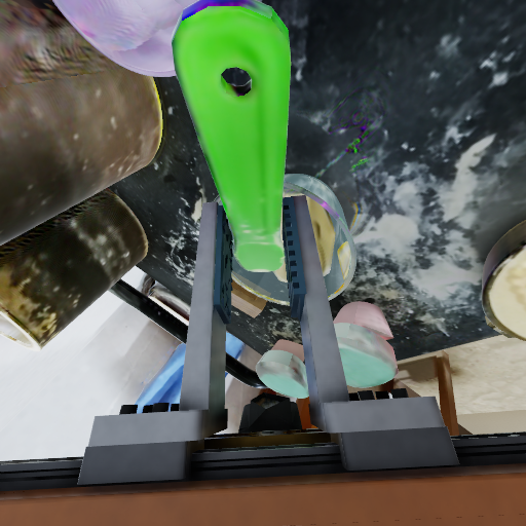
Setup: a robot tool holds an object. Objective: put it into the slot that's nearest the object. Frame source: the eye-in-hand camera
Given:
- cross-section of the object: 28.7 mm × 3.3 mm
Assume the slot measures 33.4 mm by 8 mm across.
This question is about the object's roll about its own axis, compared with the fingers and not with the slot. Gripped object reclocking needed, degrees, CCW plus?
+3.3°
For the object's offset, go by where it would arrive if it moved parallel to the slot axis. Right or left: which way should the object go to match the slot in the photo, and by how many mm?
Left, 11 mm
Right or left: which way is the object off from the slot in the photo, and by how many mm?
Right, 11 mm
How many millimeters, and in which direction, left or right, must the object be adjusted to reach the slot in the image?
11 mm, left
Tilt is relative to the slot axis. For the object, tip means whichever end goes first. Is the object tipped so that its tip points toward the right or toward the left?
Its tip points toward the right.
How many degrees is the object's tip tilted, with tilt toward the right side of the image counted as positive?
9.9°
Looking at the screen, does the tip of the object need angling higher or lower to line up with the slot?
Lower
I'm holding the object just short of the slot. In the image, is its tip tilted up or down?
Up
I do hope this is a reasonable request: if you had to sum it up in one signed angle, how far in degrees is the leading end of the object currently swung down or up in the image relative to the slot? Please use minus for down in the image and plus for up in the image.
+2.1°
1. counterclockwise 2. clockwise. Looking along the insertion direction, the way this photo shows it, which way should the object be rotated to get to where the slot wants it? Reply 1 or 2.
2
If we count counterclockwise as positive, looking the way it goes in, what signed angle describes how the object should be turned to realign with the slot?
-29.7°
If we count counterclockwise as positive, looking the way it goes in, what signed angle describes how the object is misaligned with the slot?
29.7°
